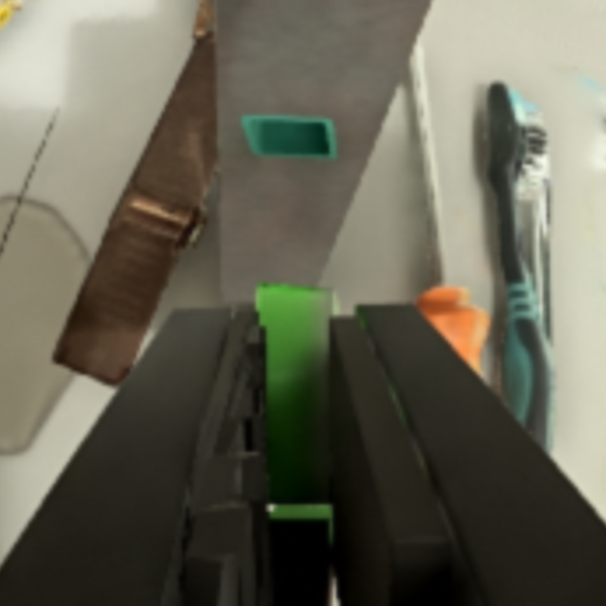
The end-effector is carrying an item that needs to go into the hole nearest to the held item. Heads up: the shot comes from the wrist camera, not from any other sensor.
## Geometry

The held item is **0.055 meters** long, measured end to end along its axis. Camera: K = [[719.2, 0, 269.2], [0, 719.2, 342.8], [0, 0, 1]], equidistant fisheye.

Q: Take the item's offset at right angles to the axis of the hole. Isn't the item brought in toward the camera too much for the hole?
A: Yes
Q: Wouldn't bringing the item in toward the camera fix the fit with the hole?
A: No
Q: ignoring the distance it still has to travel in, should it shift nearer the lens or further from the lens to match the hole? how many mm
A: further from the lens, 6.9 mm
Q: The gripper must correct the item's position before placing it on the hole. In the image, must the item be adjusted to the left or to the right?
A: To the left
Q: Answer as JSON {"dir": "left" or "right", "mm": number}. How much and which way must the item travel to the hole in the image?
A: {"dir": "left", "mm": 0.8}
